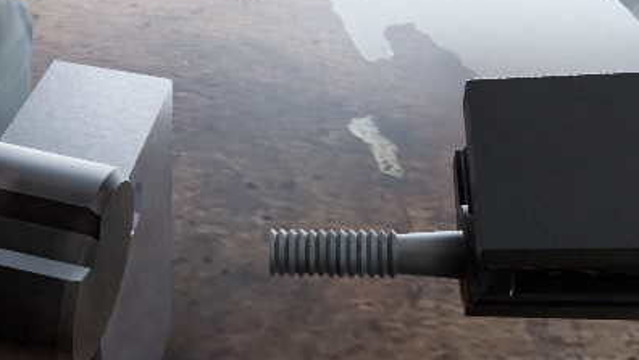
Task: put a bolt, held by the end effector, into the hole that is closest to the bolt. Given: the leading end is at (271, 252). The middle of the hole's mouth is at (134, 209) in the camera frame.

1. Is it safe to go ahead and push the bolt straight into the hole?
Not yet. Tilt the bolt's back end 10 degrees down in the image and 4 degrees away from the camera, pivoting on its leading end. Move the bolt 2.8 mm up in the image and 1.2 mm away from the camera. Then push it straight in.
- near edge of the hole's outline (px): (127, 208)
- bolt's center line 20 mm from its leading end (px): (397, 254)
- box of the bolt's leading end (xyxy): [268, 228, 274, 277]
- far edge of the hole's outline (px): (140, 211)
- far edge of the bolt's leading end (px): (274, 252)
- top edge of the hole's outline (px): (140, 181)
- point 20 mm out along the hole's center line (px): (251, 231)
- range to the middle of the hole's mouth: 13.4 cm
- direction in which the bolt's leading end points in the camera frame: [-0.99, 0.02, 0.15]
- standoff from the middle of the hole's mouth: 24.0 mm
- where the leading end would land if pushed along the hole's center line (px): (129, 226)
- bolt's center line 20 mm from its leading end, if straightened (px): (395, 275)
